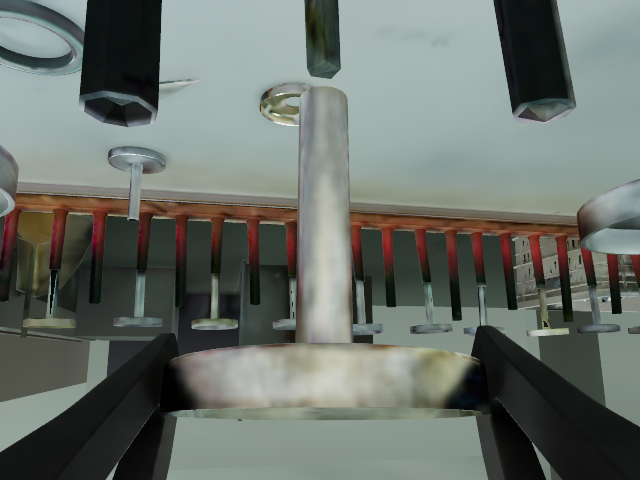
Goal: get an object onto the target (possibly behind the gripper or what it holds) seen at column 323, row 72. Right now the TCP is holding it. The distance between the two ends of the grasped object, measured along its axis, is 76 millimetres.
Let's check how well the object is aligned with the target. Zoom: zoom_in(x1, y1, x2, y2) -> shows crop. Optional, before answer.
zoom_in(240, 20, 460, 240)
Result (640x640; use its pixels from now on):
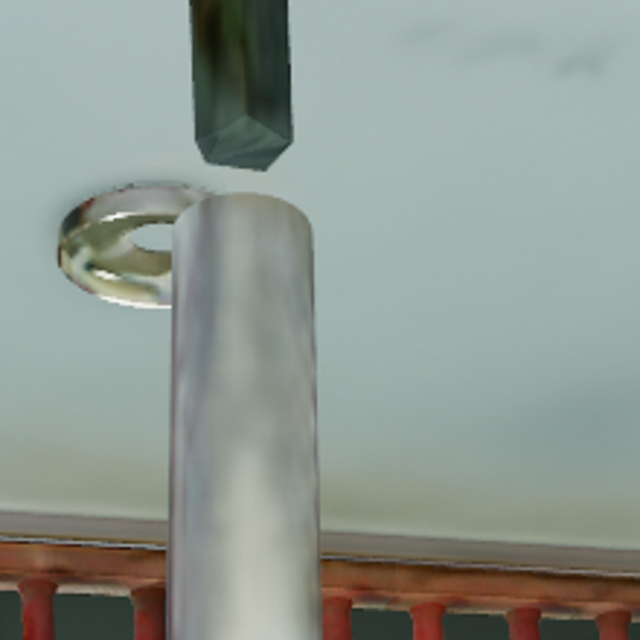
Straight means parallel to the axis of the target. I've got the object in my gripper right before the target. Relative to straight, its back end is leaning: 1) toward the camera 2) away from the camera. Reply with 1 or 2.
1
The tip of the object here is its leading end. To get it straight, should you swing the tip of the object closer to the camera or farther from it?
closer
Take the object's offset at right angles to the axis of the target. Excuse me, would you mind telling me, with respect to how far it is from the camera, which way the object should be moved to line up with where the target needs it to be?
Farther from the camera
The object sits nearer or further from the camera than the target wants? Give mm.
Nearer, 2 mm.
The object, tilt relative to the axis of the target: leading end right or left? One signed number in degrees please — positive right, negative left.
0
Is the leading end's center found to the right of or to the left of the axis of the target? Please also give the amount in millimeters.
0 mm
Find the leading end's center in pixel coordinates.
(242, 236)
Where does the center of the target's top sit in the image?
(243, 151)
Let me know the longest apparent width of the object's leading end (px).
141
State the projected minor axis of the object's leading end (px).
84
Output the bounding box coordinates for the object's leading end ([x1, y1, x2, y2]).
[172, 192, 312, 276]
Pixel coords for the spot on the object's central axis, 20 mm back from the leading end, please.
(243, 439)
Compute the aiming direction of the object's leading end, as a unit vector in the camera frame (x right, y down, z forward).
[0.00, -0.94, 0.35]
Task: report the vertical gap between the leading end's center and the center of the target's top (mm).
9
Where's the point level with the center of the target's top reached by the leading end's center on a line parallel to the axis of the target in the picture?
(242, 138)
